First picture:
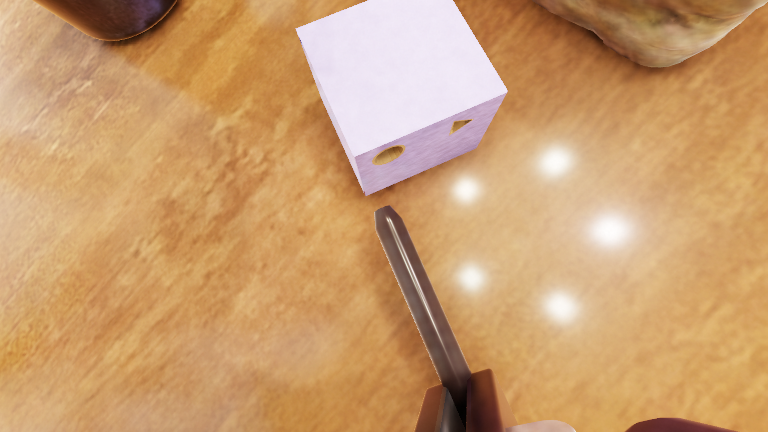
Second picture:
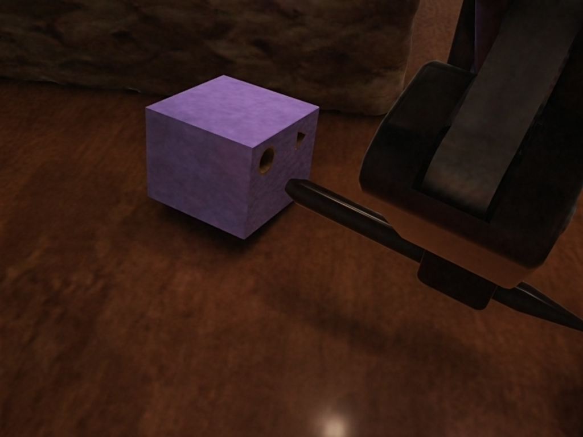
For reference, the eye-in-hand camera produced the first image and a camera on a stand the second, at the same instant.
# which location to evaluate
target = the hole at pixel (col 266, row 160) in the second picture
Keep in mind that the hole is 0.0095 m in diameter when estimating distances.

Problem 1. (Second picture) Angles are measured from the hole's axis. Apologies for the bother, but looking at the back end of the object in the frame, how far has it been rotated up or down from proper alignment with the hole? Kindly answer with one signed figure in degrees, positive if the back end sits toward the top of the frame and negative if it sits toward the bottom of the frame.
-4°

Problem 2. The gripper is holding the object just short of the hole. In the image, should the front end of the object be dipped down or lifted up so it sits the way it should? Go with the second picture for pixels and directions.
down

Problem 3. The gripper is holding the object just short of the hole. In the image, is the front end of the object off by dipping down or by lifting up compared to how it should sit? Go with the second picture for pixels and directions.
up

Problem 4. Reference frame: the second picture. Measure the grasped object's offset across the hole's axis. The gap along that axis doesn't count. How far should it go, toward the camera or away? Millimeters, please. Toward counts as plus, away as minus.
-7 mm

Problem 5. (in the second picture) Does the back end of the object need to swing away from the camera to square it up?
No

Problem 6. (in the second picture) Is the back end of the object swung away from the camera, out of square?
Yes

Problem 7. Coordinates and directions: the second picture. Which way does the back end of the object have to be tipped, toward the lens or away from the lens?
Toward the lens

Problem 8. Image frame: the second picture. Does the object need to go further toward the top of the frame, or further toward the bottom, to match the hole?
Further toward the top

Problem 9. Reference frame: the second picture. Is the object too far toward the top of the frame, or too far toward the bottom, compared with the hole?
Too far toward the bottom
